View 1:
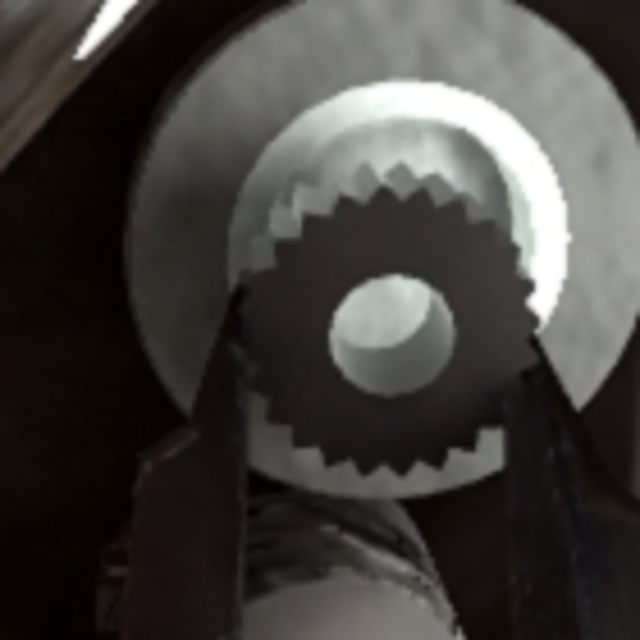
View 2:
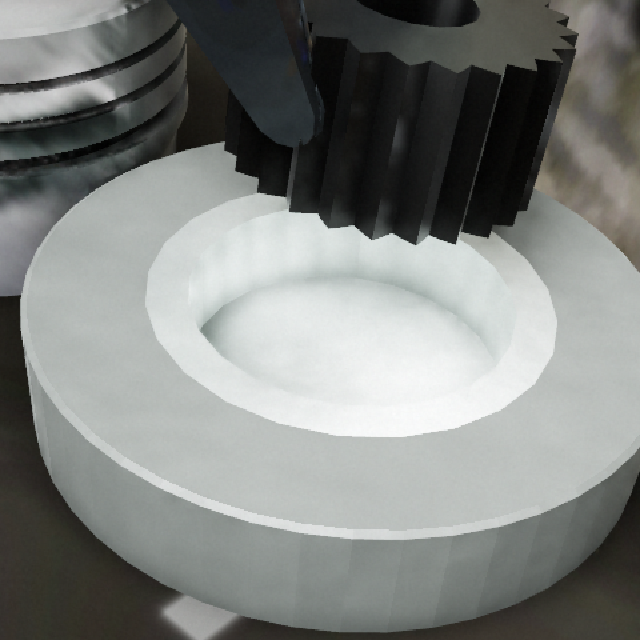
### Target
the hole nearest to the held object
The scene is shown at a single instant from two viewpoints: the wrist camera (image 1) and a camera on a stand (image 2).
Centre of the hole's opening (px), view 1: (401, 254)
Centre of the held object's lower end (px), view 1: (376, 295)
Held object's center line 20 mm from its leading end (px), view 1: (392, 335)
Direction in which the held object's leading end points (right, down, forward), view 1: [-0.06, -0.27, 0.96]
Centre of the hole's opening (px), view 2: (354, 296)
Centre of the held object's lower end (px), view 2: (379, 161)
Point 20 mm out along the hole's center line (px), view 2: (369, 160)
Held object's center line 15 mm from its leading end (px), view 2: (403, 45)
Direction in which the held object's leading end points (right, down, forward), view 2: [-0.19, 0.72, 0.67]
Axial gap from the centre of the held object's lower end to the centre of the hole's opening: 15.9 mm
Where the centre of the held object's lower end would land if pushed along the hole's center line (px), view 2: (366, 266)
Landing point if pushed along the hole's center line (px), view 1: (356, 264)
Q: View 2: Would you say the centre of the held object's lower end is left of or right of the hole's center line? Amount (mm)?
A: Right, 1.1 mm
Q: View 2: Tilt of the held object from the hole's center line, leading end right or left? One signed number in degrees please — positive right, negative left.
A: -5
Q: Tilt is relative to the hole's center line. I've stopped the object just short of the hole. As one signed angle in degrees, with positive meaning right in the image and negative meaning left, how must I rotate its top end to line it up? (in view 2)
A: -5°
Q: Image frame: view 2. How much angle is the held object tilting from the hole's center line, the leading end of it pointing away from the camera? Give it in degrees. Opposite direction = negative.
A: -4
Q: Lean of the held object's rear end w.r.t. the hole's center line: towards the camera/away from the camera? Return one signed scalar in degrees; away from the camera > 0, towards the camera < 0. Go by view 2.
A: +4
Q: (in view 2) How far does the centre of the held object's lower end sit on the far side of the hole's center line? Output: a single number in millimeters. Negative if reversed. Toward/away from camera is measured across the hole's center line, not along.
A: +7.2
